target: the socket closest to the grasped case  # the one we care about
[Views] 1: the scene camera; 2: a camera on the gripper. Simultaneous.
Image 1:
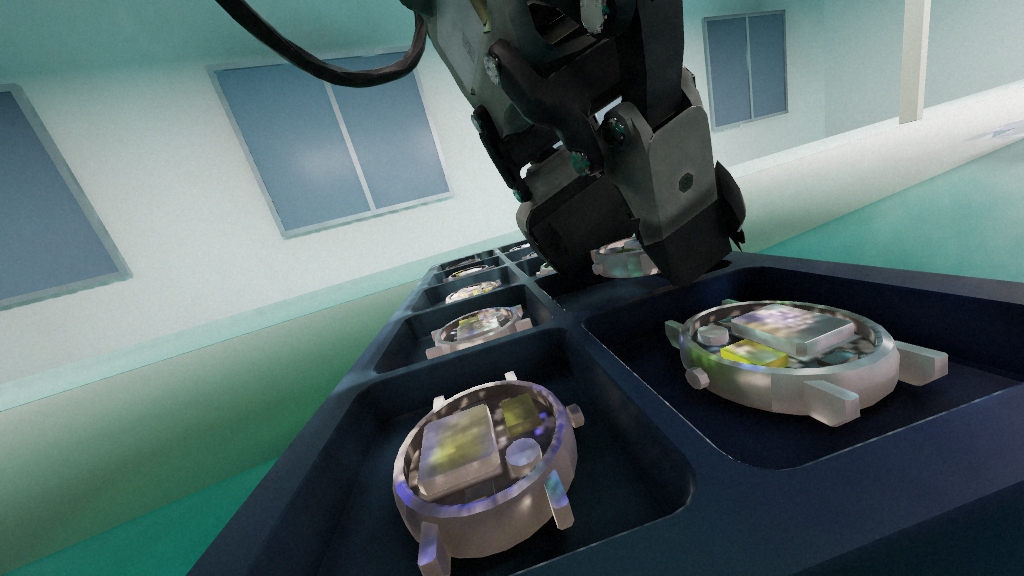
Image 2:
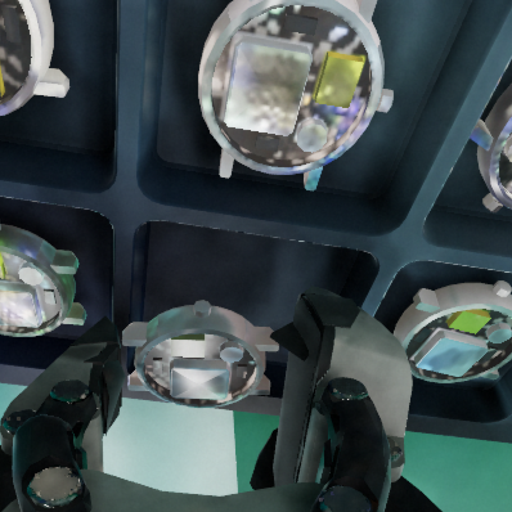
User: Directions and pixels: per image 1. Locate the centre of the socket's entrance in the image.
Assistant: (614, 273)
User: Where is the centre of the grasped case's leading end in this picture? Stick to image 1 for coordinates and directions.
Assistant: (643, 265)
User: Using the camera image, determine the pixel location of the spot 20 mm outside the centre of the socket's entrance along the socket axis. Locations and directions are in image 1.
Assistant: (606, 228)
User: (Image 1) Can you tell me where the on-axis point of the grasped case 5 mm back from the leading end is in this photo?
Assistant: (641, 254)
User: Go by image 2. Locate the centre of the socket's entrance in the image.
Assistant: (239, 325)
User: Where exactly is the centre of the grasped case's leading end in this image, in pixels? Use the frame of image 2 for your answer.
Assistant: (200, 346)
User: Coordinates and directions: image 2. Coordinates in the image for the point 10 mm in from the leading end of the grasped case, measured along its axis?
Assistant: (199, 372)
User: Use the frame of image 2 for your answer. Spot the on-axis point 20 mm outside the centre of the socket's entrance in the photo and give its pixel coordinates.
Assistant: (238, 380)
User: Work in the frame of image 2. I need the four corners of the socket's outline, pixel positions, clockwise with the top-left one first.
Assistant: (136, 217), (385, 255), (312, 401), (127, 378)
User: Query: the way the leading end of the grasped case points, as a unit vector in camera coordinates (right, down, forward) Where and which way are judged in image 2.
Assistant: [0.01, -0.78, 0.63]
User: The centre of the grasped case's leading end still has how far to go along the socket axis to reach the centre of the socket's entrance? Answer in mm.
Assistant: 2.6 mm
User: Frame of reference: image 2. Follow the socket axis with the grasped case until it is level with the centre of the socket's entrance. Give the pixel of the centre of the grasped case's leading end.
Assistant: (201, 339)
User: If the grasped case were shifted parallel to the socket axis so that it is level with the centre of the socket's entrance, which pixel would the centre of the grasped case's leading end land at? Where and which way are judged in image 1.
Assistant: (644, 271)
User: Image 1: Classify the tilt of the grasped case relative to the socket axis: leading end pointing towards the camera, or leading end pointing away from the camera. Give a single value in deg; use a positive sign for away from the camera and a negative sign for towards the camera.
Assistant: -1
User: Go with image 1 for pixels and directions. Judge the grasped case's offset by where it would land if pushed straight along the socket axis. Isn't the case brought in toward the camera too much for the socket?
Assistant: Yes
